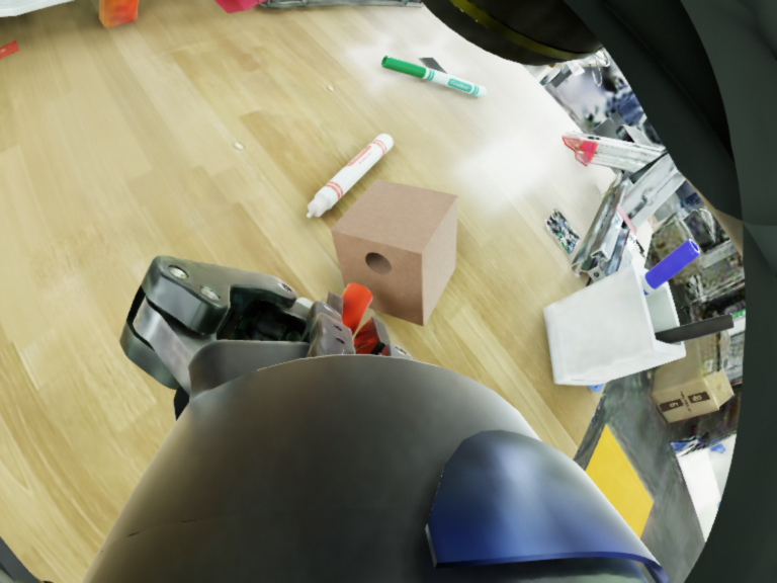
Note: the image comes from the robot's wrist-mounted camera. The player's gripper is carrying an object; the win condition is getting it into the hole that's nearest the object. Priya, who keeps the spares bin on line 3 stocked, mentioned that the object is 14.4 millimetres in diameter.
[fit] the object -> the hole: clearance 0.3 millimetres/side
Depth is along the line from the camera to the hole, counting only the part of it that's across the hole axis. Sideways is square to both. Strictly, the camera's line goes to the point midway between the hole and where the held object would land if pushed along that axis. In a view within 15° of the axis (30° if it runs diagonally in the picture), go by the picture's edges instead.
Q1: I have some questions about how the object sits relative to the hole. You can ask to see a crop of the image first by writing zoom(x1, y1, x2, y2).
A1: zoom(310, 210, 440, 340)
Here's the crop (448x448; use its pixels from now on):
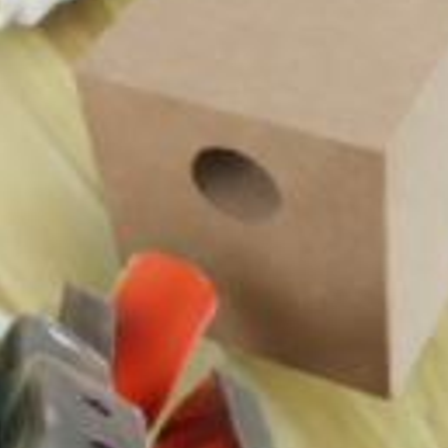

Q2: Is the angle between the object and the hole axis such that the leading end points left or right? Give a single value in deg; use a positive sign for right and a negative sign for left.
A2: -6

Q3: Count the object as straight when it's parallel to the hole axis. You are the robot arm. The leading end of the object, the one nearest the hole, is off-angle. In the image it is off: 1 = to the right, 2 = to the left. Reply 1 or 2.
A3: 2

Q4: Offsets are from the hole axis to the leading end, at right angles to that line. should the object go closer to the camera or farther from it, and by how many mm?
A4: closer to the camera, 9 mm

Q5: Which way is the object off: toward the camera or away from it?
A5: Away from the camera, 9 mm.

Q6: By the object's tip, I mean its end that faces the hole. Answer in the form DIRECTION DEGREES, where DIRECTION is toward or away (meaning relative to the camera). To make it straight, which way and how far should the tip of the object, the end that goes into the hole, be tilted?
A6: away 6

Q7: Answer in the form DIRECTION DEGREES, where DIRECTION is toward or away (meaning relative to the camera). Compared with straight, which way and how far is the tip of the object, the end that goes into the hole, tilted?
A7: toward 6

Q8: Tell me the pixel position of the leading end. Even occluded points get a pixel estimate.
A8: (173, 281)

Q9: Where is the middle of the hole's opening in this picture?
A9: (235, 186)

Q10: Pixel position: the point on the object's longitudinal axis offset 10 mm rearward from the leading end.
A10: (144, 336)

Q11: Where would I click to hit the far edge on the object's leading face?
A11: (161, 298)

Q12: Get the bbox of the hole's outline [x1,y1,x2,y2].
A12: [191, 147, 281, 224]

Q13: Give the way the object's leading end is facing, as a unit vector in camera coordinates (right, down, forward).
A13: [0.40, -0.79, 0.47]

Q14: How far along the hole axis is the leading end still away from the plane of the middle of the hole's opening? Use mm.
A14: 15 mm

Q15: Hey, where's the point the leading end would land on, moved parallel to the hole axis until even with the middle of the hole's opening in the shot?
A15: (220, 217)
